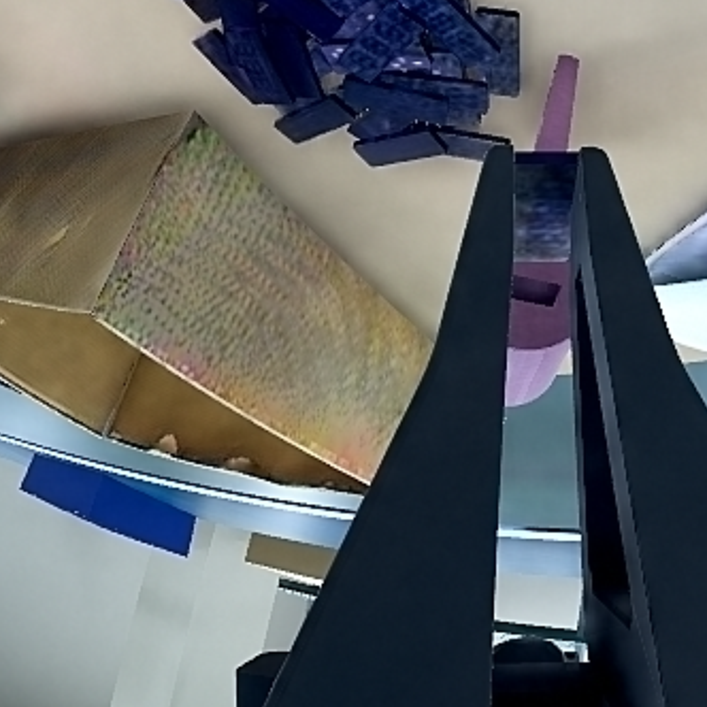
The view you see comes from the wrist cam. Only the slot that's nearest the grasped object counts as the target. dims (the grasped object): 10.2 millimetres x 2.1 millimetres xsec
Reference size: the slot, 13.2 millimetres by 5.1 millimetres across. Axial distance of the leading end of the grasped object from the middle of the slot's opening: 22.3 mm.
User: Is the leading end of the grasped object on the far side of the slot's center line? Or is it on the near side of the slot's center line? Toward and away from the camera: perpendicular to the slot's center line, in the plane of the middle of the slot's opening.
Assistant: near side

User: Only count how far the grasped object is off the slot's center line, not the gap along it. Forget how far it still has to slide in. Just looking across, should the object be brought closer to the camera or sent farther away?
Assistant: farther away

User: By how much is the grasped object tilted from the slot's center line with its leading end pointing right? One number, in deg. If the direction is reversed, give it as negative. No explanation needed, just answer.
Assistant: +6

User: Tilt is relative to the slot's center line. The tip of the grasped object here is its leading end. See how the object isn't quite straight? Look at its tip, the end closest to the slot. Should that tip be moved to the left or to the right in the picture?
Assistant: Left

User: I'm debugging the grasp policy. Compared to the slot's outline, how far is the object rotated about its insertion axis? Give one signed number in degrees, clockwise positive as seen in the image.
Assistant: -12°

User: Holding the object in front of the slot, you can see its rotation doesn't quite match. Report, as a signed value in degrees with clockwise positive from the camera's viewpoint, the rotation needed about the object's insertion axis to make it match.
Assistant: +12 degrees

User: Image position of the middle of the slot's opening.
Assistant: (526, 289)

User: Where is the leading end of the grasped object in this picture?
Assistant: (536, 256)

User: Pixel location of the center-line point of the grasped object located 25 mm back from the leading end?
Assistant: (544, 169)

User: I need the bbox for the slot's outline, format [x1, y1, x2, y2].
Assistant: [489, 270, 561, 308]

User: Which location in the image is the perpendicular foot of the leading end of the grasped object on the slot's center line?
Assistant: (545, 233)

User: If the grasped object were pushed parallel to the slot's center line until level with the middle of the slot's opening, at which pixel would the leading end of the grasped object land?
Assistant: (518, 310)
